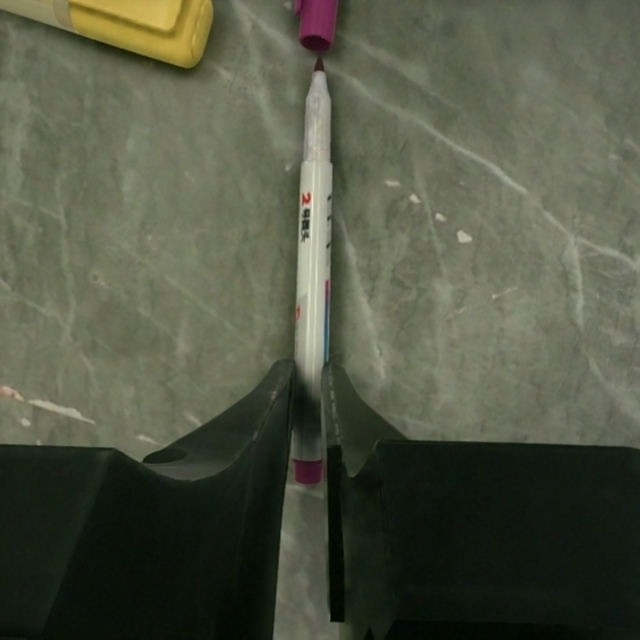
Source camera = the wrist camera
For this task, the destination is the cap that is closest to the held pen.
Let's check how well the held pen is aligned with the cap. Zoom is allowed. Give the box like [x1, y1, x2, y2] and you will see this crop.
[230, 0, 380, 150]
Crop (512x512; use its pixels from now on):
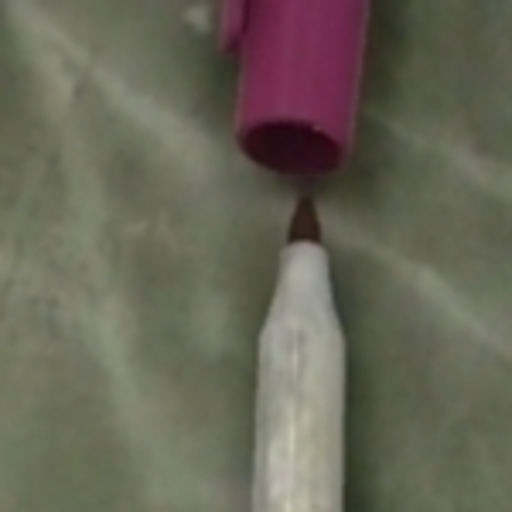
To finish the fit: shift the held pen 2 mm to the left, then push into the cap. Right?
No. Tilt the held pen's back end 4.5° to the left and 6.7° further from the camera, pivoting on its leading end. Then make that move, and push it straight in.
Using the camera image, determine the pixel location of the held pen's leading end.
(305, 196)
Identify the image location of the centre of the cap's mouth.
(292, 148)
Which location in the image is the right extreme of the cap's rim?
(342, 155)
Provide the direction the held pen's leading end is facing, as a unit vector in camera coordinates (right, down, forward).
[0.03, -1.00, 0.03]
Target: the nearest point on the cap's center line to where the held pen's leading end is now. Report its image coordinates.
(288, 186)
